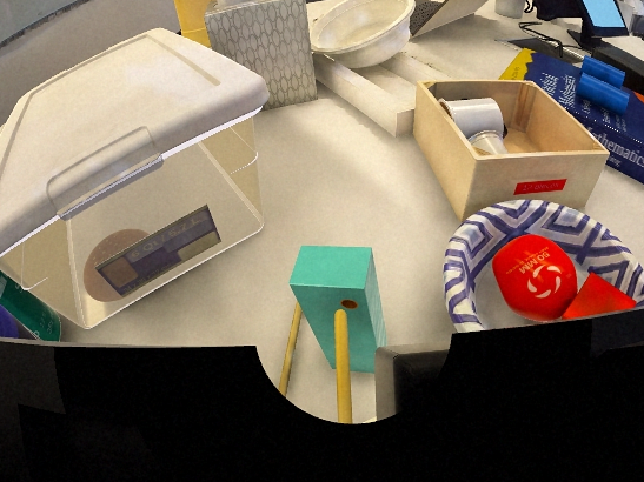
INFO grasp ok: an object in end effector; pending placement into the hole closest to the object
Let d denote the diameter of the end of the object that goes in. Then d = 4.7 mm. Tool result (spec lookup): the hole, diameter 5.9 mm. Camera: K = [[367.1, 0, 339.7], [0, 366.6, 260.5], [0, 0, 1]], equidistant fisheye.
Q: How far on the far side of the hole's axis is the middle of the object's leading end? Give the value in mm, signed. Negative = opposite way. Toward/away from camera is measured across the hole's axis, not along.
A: -4.1

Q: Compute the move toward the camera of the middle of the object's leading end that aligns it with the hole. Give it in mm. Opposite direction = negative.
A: -4.1

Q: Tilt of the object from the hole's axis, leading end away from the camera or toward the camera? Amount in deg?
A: away, 2 deg

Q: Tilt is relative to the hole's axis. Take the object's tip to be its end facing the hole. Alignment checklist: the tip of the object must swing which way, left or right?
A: right
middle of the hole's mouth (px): [349, 304]
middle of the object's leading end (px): [340, 311]
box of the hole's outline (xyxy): [341, 300, 356, 308]
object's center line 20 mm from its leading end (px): [342, 360]

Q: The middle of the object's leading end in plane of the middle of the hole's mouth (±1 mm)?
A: no
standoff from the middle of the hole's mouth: 6.5 mm
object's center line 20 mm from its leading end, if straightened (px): [329, 359]
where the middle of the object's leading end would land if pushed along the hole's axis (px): [343, 297]
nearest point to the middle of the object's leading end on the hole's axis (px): [346, 318]
